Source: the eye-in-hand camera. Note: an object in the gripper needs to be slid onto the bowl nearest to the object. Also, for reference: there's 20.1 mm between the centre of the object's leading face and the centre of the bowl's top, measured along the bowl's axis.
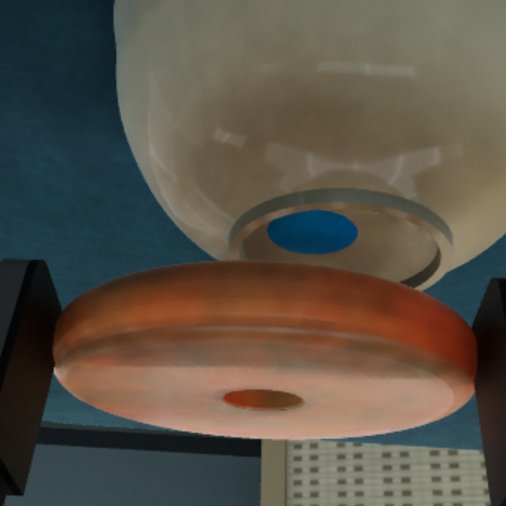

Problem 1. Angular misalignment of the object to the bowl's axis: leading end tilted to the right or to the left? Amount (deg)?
left, 1 deg
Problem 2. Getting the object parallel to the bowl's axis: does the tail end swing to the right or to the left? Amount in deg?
left, 1 deg
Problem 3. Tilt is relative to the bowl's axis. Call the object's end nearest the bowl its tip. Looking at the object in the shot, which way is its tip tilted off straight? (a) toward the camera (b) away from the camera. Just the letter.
a
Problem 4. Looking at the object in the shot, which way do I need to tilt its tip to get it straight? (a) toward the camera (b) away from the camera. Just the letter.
b
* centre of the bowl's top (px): x=338, y=261
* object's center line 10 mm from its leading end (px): x=263, y=383
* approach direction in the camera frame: [0.06, -0.91, 0.41]
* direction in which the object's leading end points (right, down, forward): [0.04, -0.93, 0.36]
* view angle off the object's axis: 71 deg
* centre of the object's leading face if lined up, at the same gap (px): x=337, y=343
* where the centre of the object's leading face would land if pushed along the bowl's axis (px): x=271, y=256
